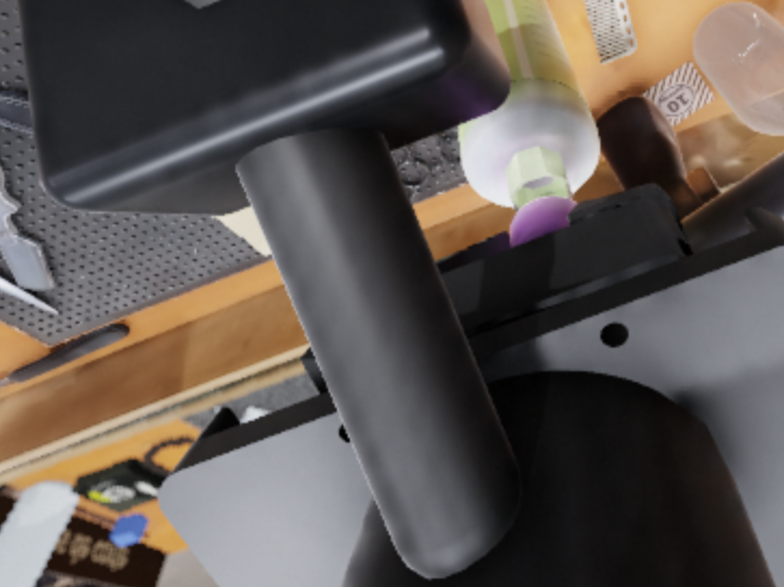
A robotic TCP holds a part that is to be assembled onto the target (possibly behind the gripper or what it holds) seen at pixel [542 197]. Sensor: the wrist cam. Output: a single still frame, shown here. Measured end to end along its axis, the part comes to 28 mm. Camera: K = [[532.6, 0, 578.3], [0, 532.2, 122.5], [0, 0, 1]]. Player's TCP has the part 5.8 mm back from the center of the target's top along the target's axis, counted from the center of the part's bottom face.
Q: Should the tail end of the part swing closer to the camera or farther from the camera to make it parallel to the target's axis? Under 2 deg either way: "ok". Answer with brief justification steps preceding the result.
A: If it were straight, the part would be seen about 48° from end-on
It's seen about 41° from end-on
Its tail end leans 48 - 41 = 7° closer to the camera, so its leading end points farther from the camera
=> farther

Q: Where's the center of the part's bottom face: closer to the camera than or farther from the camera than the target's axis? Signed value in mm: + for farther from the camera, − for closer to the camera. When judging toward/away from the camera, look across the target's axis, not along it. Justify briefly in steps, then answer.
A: Leading end at (549, 226), target at (542, 197)
Gap along the axis ≈ 5.8 mm
Pushed straight on, it lands at (546, 214)
Its miss has a component of 17.7 px farther from the camera
Scale that way ≈ 2.0 px/mm
Offset = 17.7 / 2.0 = 8.8 mm
=> 8.8

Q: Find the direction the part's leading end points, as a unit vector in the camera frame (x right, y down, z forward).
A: [-0.17, -0.48, 0.86]

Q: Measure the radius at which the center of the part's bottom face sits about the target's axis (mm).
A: 8.8 mm
